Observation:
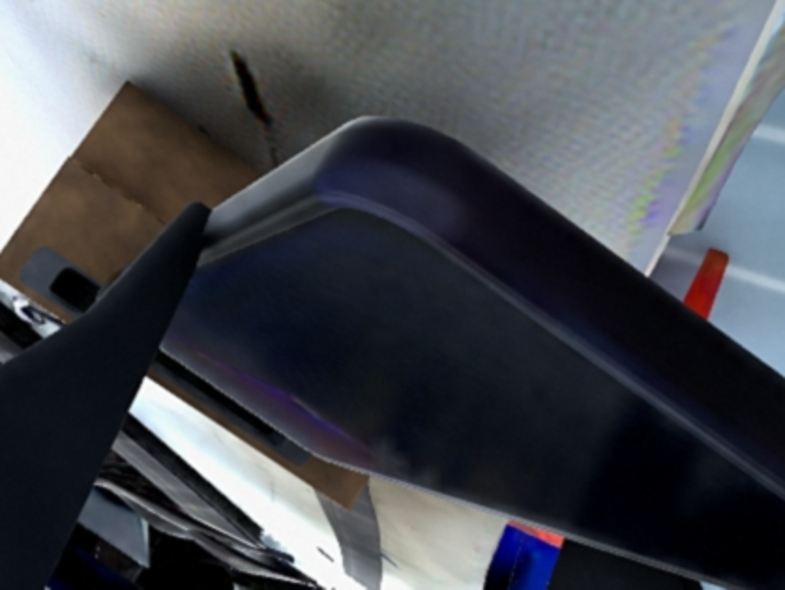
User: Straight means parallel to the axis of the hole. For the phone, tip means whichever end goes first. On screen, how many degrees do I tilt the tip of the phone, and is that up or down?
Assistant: 11°, up
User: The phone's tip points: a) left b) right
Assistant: a
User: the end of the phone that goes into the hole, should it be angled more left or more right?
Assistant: right
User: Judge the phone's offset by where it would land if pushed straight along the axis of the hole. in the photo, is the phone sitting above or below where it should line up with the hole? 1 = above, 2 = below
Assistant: 2
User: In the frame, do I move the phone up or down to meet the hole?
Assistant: up
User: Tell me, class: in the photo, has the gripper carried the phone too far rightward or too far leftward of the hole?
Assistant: It has carried it too far rightward.
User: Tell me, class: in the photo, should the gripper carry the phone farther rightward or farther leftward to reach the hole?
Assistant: It should carry it farther leftward.
